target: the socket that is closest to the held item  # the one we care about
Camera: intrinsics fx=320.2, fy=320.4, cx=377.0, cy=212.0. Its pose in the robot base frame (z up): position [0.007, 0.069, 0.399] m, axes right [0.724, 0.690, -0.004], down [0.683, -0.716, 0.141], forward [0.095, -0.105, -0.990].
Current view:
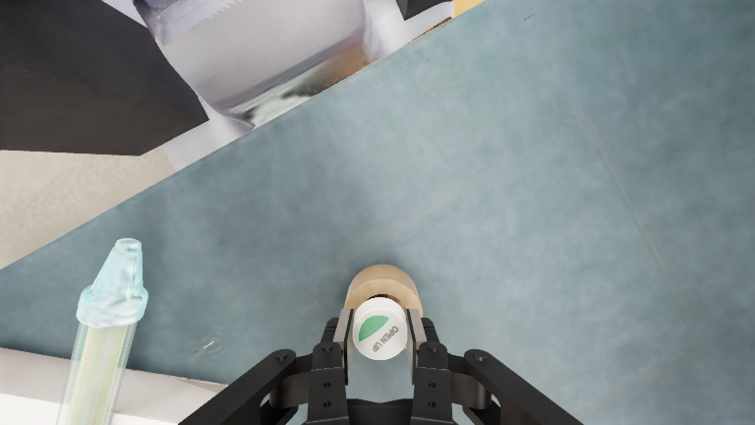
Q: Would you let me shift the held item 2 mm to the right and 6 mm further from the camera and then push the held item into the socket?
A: Yes. It's already straight, so go ahead.

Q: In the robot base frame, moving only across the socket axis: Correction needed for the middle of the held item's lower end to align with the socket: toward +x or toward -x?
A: +x

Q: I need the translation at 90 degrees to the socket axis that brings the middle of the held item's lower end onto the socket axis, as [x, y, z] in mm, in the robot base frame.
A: [5.7, -3.0, 0.0]

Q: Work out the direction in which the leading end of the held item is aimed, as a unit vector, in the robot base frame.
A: [-0.01, -0.01, -1.00]

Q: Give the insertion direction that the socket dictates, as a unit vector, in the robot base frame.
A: [0.00, 0.00, -1.00]
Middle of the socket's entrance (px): (382, 318)
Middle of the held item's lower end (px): (379, 322)
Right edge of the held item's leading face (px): (406, 322)
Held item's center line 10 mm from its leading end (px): (380, 331)
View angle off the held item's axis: 27 degrees
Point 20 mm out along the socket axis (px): (383, 334)
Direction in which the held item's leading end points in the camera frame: [-0.01, -0.14, 0.99]
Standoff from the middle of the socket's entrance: 18 mm
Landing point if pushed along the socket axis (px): (379, 309)
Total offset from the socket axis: 6 mm
